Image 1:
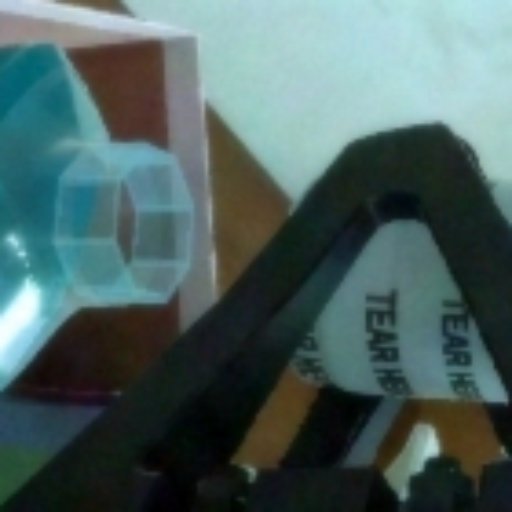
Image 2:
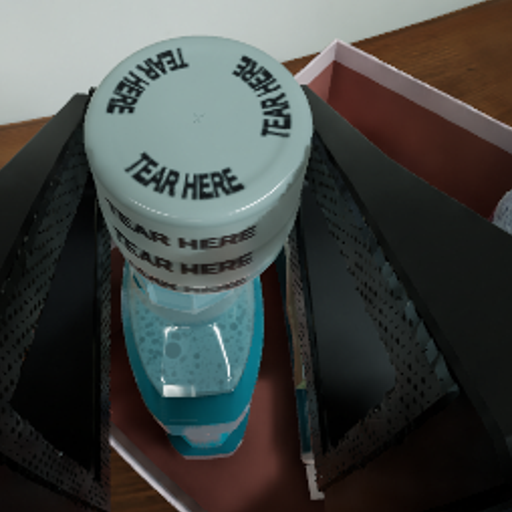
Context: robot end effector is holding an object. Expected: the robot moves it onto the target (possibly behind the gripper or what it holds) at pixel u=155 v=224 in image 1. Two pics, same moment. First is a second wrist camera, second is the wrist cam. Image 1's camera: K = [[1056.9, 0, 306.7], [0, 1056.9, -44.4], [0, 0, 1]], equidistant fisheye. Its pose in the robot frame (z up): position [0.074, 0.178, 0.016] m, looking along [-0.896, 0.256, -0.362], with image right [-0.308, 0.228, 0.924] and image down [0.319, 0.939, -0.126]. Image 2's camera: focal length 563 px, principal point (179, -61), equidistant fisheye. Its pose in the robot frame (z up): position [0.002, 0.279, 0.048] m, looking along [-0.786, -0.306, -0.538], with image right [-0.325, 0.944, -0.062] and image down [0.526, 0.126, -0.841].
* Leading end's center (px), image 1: (319, 277)
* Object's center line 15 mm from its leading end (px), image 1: (416, 284)
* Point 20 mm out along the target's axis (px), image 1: (269, 222)
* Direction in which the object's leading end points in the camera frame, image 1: [-0.90, 0.05, 0.43]
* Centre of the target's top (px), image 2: (185, 246)
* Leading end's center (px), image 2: (200, 213)
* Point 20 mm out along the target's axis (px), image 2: (179, 203)
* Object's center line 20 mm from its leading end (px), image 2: (199, 161)
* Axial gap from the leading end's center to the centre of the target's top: 28.5 mm
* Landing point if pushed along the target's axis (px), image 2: (205, 274)
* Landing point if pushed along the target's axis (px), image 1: (151, 276)

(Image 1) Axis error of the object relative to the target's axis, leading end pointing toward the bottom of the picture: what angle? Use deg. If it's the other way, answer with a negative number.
-5

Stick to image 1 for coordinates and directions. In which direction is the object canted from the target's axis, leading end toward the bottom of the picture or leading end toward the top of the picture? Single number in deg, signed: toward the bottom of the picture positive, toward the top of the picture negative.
-5

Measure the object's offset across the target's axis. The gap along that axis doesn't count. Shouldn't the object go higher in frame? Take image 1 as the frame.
Yes

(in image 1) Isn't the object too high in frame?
No

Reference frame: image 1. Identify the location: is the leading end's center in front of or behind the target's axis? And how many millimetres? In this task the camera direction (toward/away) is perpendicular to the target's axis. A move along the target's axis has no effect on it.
1.2 mm in front

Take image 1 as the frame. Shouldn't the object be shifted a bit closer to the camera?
No

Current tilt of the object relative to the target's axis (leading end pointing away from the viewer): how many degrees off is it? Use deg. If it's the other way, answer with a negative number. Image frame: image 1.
3

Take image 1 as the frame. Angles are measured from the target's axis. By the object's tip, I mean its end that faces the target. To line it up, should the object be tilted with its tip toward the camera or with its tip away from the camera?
Tilt it 3° with its tip toward the camera.
